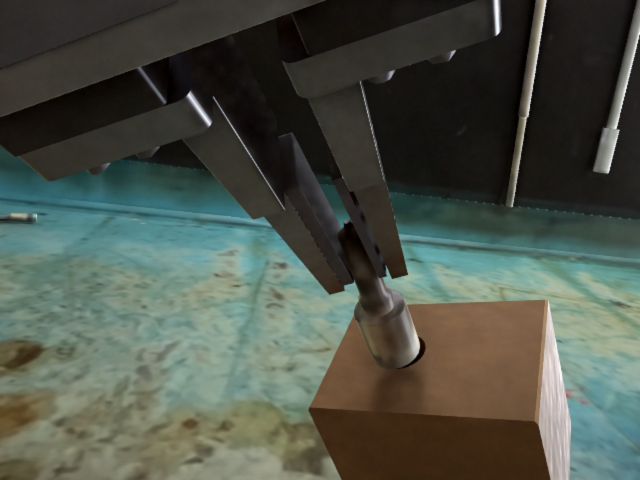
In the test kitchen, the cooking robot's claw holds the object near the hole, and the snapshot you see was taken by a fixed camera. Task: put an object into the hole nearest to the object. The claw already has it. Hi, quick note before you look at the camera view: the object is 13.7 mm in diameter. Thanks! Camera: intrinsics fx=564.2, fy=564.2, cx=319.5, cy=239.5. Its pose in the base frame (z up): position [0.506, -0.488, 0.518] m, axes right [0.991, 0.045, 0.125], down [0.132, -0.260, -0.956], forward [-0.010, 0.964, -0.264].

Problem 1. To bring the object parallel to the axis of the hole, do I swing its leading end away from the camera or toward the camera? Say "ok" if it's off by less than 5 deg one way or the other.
Toward

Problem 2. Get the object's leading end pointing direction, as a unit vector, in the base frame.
[0.42, 0.34, -0.84]

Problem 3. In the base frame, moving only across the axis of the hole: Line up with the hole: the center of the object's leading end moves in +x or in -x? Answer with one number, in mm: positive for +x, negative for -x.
+0.2

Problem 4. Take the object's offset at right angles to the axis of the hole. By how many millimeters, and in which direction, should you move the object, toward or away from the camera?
5.9 mm away from the camera

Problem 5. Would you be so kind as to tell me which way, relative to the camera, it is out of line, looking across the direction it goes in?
Toward the camera

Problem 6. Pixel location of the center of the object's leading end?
[395, 350]

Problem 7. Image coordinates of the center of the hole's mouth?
[400, 350]

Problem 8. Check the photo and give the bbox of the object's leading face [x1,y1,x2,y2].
[371, 331, 420, 369]

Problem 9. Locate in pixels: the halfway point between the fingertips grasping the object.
[362, 257]

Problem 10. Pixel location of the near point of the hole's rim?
[406, 367]

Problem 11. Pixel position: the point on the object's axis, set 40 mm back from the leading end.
[353, 238]

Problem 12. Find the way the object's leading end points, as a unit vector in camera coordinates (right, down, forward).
[0.33, 0.77, 0.55]

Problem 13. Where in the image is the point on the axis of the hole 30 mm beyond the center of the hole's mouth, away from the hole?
[371, 267]

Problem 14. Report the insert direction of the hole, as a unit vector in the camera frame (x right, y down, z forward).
[0.33, 0.83, 0.45]

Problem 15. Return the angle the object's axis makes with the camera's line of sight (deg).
44 deg

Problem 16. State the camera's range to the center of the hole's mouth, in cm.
16.9 cm

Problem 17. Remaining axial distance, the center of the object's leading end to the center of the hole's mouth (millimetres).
5.8 mm

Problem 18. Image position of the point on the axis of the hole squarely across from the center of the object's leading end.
[395, 335]

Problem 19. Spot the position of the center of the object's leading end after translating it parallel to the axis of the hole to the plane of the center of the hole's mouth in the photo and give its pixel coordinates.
[401, 365]
